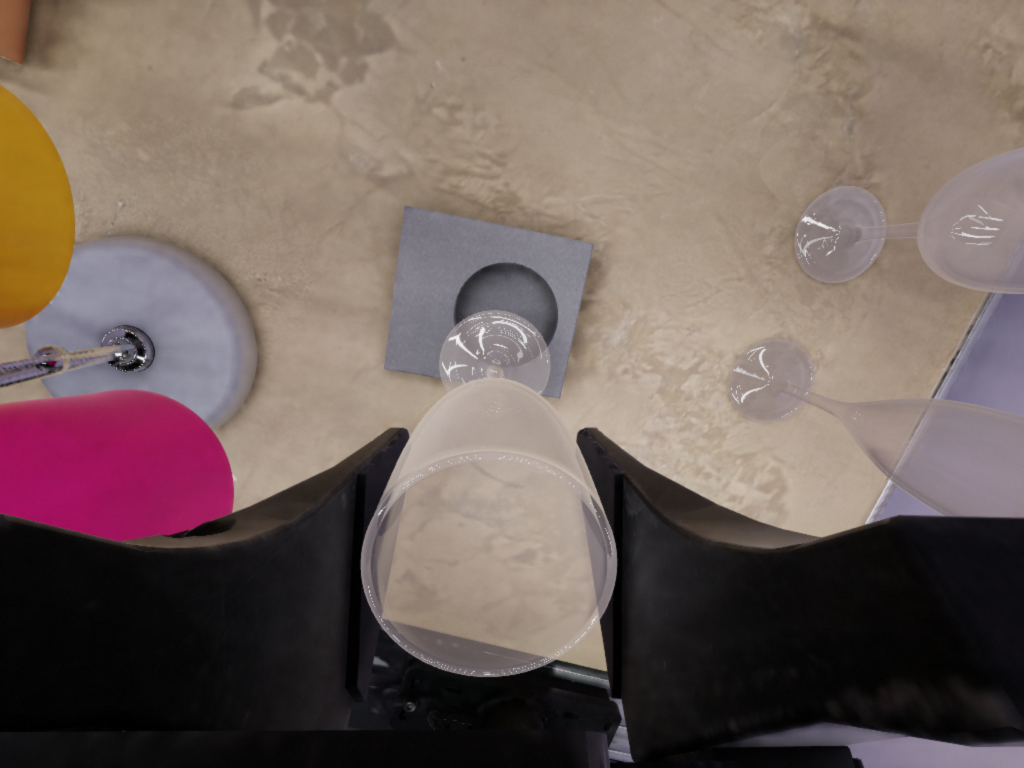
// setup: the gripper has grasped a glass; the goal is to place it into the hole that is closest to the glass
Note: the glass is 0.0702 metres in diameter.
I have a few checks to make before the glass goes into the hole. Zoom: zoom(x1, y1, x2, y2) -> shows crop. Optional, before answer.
zoom(240, 140, 700, 600)
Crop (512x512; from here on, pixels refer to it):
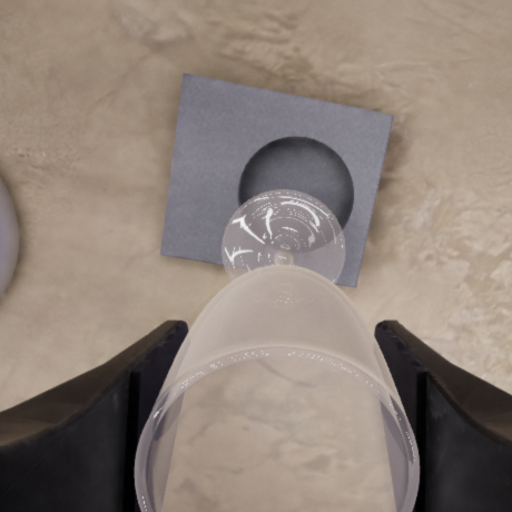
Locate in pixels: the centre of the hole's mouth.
(296, 196)
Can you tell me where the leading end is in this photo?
(284, 251)
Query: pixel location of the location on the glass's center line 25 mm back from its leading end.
(283, 260)
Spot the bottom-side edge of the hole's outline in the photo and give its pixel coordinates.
(296, 253)
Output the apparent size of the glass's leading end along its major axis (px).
122
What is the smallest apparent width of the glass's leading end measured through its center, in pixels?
119
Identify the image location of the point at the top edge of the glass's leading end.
(283, 189)
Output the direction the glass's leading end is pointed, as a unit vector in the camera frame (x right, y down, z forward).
[-0.02, -0.24, 0.97]
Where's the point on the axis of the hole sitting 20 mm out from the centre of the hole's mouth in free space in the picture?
(297, 200)
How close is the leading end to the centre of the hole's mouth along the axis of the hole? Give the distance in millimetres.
Hard to tell from nearly end-on: probably 6 to 40 mm. A look from the side would settle it.
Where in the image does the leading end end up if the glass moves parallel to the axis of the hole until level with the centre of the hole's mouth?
(283, 241)
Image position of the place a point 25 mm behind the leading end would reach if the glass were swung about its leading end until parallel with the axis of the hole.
(284, 260)
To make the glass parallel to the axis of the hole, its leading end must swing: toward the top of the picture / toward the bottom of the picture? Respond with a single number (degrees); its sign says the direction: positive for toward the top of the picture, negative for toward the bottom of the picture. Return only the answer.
0
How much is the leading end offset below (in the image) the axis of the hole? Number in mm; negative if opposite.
27.8
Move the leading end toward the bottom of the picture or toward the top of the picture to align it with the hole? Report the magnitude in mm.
27.8 mm up
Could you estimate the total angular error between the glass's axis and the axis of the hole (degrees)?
2
